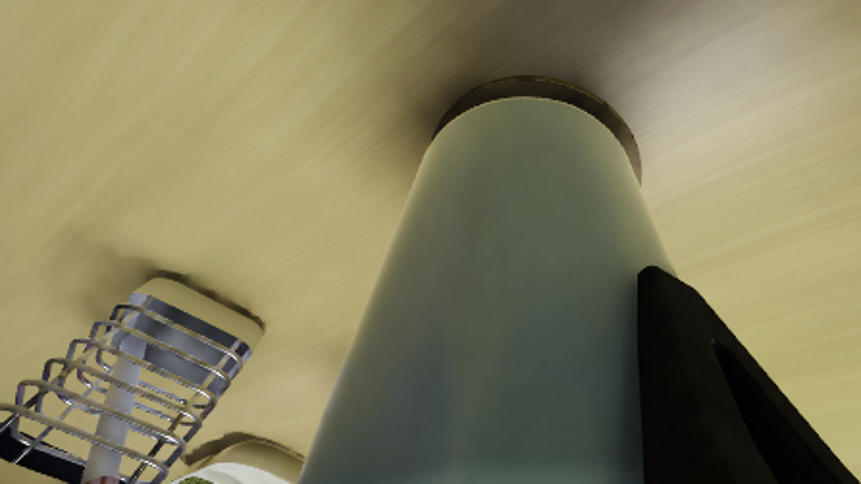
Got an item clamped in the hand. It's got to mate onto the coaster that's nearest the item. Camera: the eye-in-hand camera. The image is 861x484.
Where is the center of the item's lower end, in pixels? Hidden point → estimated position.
(526, 188)
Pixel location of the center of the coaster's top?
(532, 178)
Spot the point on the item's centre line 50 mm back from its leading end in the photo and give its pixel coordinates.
(527, 302)
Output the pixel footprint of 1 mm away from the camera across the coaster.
1.9
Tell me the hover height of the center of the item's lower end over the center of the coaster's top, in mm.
13 mm
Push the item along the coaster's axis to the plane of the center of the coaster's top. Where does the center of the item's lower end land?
(531, 168)
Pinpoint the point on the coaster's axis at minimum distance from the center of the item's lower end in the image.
(528, 199)
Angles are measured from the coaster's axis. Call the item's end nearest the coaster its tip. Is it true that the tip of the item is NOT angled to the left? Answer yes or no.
no
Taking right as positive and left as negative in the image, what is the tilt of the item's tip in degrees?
-9°
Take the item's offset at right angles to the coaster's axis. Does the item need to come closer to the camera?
No.
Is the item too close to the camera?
Yes.
